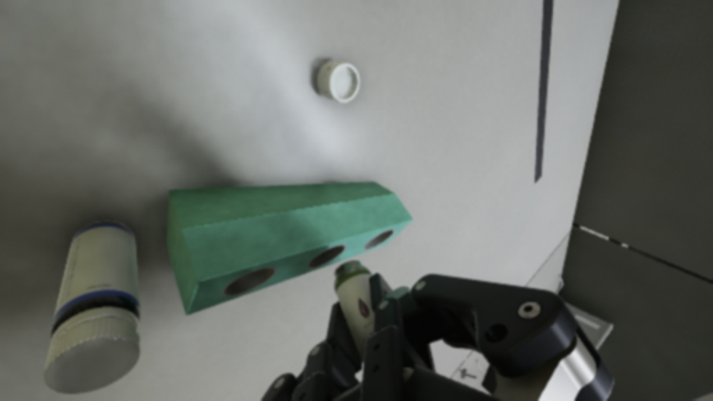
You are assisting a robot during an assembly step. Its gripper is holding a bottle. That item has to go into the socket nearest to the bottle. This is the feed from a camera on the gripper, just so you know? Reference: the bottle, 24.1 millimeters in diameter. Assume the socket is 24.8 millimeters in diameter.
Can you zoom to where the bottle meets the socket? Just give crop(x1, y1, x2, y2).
crop(260, 210, 400, 350)
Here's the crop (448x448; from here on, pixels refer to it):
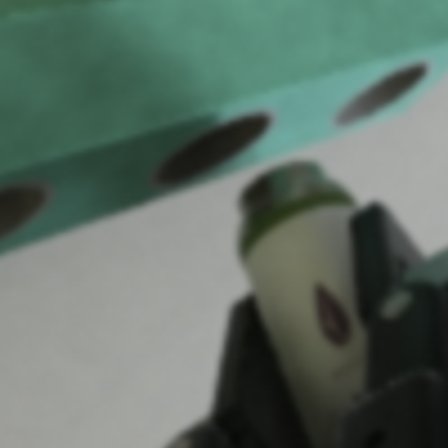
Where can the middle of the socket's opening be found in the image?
(214, 149)
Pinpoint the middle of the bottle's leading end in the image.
(281, 191)
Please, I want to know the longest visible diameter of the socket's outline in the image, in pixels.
131 px
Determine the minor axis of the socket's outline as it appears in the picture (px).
34 px
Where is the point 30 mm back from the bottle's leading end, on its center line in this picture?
(344, 332)
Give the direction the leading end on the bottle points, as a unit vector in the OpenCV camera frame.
[-0.38, -0.65, 0.66]
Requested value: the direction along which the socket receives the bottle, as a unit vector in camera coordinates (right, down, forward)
[-0.49, -0.78, 0.37]
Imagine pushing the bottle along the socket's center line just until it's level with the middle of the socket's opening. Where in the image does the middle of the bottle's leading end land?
(251, 138)
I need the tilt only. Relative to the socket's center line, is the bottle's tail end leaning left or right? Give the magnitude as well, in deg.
Left, 4.6°
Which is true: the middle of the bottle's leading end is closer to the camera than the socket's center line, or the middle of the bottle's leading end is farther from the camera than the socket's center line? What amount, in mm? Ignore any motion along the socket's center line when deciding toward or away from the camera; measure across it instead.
Unclear from this view: somewhere between 5 mm closer and 9 mm farther. I'd look again from closer, or from another side.
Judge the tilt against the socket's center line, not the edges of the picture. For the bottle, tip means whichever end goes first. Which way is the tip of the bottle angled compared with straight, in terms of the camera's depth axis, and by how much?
Away from the camera, 19.0°
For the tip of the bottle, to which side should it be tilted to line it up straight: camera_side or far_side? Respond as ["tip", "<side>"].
["tip", "camera_side"]
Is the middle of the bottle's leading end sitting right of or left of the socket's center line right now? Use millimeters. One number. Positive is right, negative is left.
7
